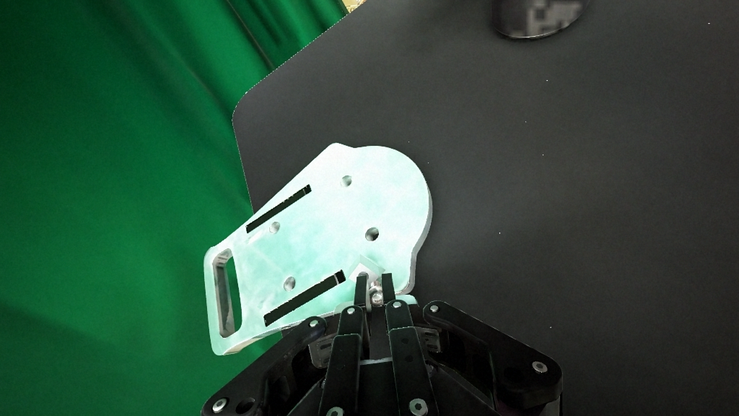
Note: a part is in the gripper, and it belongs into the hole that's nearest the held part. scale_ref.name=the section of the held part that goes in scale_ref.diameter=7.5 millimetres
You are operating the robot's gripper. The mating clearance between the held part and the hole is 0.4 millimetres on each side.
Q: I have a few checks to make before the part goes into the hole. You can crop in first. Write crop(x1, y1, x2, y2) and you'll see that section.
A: crop(350, 260, 450, 360)
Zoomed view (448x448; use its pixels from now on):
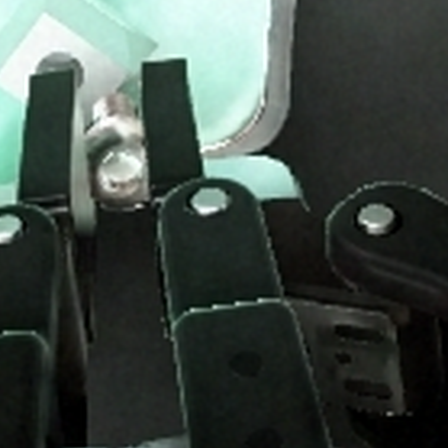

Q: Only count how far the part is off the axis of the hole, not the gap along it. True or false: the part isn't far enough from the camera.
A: False

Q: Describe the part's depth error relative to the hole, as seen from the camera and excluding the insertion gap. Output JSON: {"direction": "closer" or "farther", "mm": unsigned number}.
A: {"direction": "farther", "mm": 7.4}

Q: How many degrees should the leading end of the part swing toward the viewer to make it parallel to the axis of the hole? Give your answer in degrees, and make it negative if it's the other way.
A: 6

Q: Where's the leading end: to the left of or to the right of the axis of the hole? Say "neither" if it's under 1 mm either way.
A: right

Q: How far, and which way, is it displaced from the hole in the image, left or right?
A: 9.1 mm right

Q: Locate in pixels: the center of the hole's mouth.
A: [59, 75]

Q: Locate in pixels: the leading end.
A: [116, 114]

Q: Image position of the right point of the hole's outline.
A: [84, 73]

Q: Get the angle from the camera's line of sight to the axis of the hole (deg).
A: 24°

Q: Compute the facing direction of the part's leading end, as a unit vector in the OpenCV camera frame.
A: [-0.01, -0.07, 1.00]

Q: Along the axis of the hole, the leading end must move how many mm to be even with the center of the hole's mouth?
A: 0.7 mm

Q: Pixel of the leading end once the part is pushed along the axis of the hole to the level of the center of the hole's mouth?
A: [115, 112]

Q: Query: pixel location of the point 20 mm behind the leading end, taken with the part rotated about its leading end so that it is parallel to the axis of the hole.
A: [122, 175]
